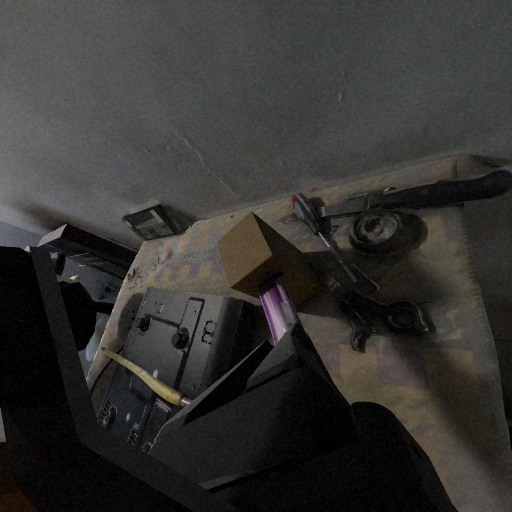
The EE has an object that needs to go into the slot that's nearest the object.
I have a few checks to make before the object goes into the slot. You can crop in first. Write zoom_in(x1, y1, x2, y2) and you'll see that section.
zoom_in(230, 250, 330, 350)
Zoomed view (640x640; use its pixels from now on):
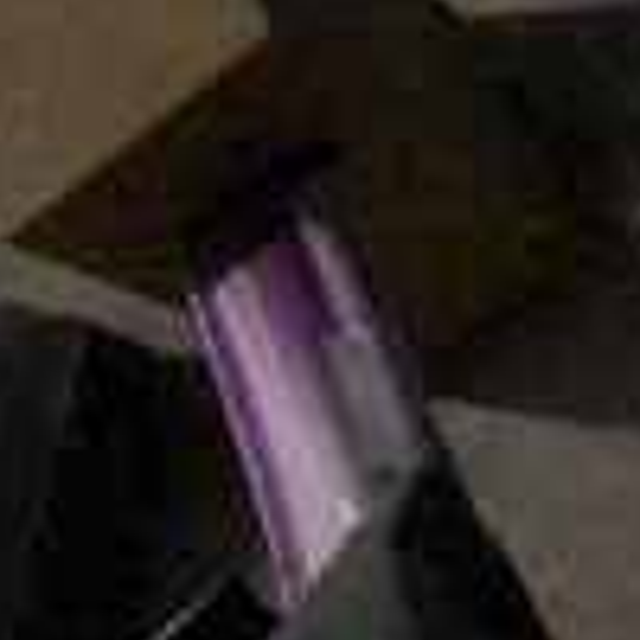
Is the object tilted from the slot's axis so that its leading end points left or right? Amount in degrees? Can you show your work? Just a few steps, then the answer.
Leading end at (247, 219)
30 mm back along its center line: (323, 430)
If it were straight, that would be at (336, 432)
The difference has a component of 11.2 px left
At about 8.92 px/mm, that's 11.2 / 8.92 = 1.3 mm
Its tail end leans asin(1.3 / 30) = 2° that way, so its leading end points right
Answer: 2° right
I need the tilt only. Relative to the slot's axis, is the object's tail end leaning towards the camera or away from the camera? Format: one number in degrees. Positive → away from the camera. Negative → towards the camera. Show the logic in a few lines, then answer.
Leading end at (247, 219)
30 mm back along its center line: (323, 430)
If it were straight, that would be at (336, 432)
The difference has a component of 6.4 px towards the camera
At about 3.53 px/mm, that's 6.4 / 3.53 = 1.8 mm
Its tail end leans asin(1.8 / 30) = 3° that way, so its leading end points away from the camera
Answer: -3
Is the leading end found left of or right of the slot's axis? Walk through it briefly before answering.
Leading end at (247, 219), slot at (258, 197)
Gap along the axis ≈ 3.6 mm
Pushed straight in, it lands at (238, 197)
Its miss has a component of 18.4 px left
Scale that way ≈ 7.82 px/mm
Offset = 18.4 / 7.82 = 2.4 mm
Answer: Left
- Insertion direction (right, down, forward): [-0.30, -0.72, 0.63]
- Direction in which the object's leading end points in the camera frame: [-0.24, -0.70, 0.67]
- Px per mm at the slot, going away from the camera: 4.1
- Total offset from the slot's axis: 3.1 mm
